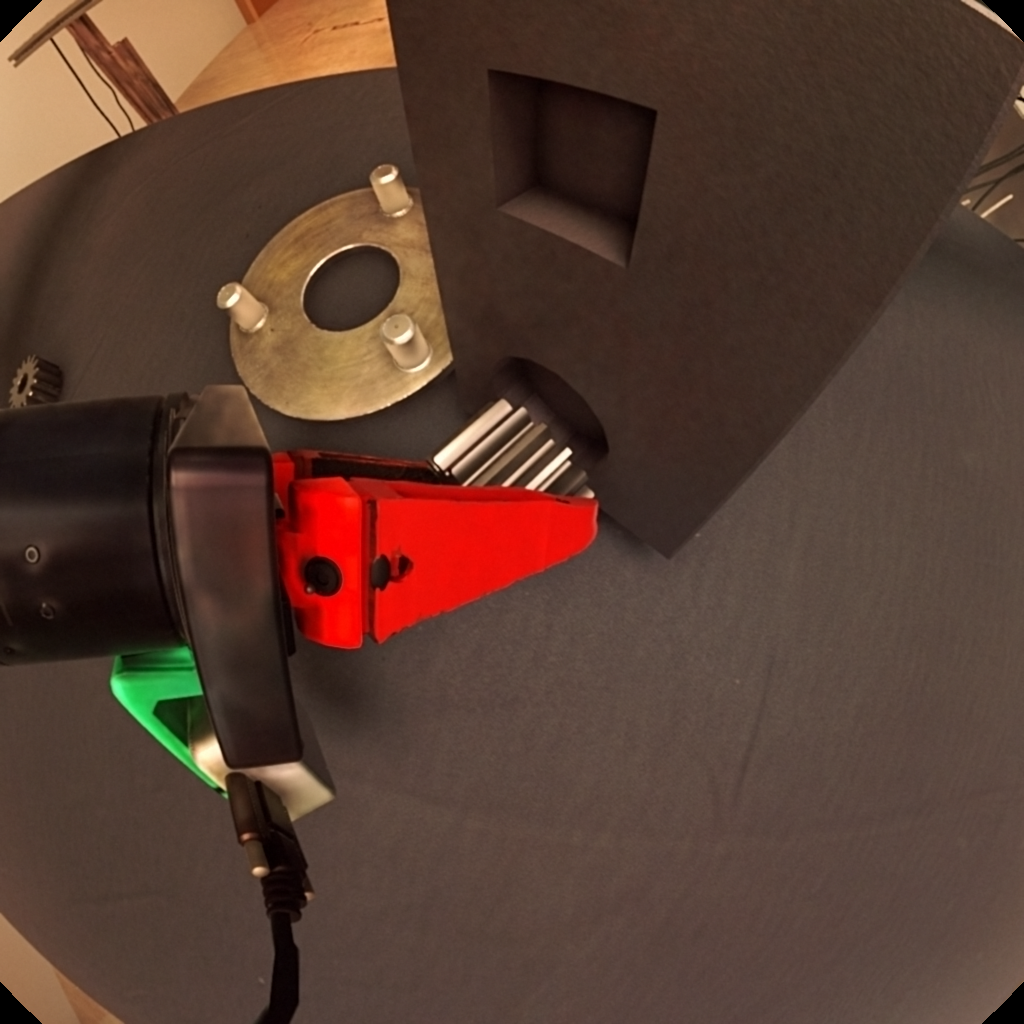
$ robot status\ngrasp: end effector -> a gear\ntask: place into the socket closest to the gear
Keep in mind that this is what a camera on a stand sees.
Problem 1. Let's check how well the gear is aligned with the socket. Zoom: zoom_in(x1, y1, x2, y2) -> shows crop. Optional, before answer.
zoom_in(410, 290, 690, 570)
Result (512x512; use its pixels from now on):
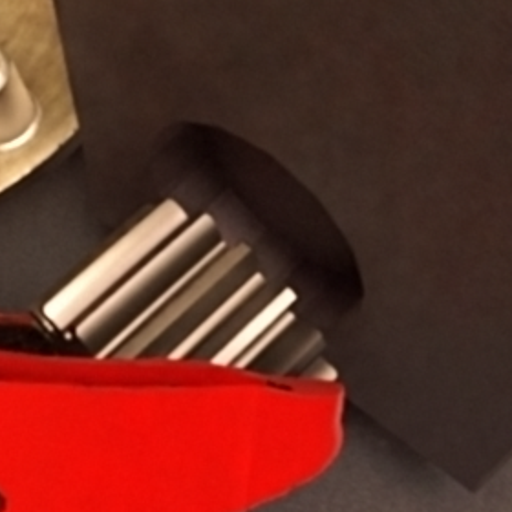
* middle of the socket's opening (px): [251, 230]
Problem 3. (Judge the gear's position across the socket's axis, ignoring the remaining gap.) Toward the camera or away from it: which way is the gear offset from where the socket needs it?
Away
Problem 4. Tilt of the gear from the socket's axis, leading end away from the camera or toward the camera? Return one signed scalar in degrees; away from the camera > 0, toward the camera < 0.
-3
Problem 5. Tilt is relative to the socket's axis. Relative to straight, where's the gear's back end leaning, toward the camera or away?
It's leaning away from the camera.
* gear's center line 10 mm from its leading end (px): [193, 345]
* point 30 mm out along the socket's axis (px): [124, 363]
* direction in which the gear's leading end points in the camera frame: [0.70, -0.68, 0.21]
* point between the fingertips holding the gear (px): [217, 353]
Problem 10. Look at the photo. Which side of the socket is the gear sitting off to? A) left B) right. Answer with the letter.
B
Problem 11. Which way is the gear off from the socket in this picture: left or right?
right
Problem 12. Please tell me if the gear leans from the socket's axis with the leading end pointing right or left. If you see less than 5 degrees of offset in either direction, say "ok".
ok
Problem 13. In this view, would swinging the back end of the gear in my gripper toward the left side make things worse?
Yes
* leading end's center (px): [237, 303]
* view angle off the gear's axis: 71 degrees
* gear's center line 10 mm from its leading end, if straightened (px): [196, 347]
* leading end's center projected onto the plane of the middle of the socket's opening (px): [273, 265]
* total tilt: 5 degrees
